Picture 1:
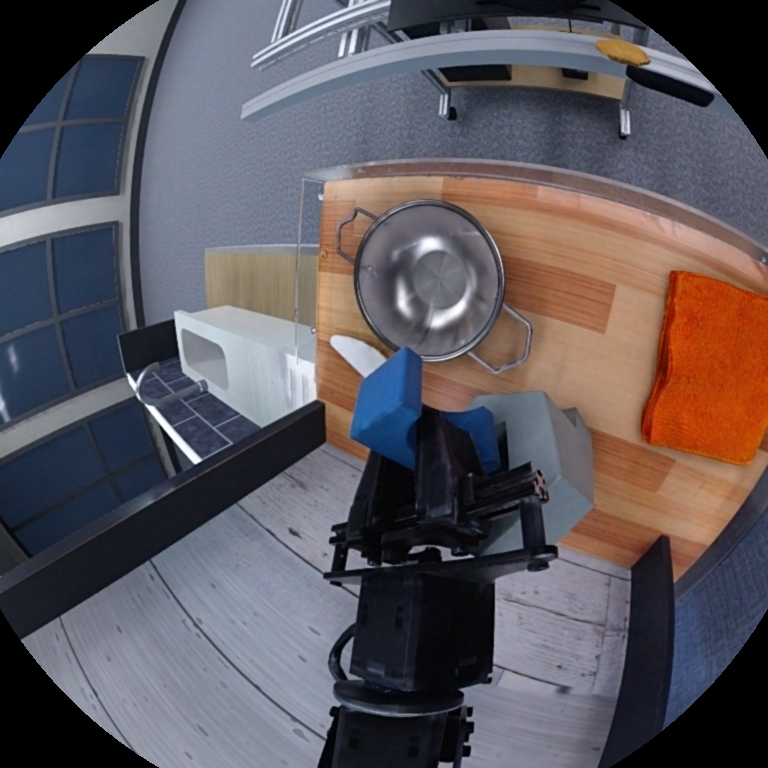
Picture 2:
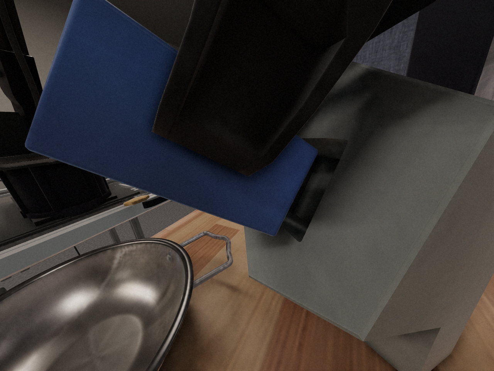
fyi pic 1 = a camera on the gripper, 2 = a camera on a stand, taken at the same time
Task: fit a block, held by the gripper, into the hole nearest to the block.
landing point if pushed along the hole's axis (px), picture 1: [478, 456]
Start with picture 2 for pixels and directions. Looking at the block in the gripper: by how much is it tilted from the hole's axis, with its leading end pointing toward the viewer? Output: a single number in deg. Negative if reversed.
+3
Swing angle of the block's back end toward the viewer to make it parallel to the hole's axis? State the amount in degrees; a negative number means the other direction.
+3
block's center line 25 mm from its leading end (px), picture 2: [218, 155]
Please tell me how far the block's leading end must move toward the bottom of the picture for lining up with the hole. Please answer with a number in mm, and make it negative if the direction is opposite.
-3.9
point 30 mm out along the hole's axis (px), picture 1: [435, 433]
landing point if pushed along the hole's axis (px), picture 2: [286, 188]
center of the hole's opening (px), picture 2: [291, 179]
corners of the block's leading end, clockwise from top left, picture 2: [276, 148], [323, 151], [276, 238], [247, 205]
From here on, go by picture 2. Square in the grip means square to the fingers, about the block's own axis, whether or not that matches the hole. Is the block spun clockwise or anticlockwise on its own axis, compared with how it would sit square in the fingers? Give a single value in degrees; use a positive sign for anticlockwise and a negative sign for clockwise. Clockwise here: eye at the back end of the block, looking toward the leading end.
+1
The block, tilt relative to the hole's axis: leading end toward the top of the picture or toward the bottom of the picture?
down
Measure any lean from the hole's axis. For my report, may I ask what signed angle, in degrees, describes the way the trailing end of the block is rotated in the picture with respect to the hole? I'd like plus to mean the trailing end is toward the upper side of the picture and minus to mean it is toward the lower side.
+6°
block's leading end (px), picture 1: [471, 451]
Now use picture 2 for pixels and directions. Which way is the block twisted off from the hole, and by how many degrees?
Counterclockwise, 2°
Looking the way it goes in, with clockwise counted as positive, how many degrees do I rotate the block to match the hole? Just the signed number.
+2
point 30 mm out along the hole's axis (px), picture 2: [220, 151]
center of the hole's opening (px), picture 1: [478, 463]
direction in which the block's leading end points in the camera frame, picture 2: [0.84, 0.39, 0.37]
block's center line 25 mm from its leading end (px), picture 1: [438, 429]
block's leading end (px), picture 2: [276, 184]
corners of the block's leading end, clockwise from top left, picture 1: [446, 437], [493, 413], [502, 467], [448, 489]
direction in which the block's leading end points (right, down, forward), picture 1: [0.75, 0.51, 0.43]
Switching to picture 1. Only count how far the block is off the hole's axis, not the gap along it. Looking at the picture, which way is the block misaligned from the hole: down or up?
Up
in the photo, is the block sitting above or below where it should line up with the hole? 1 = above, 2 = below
1
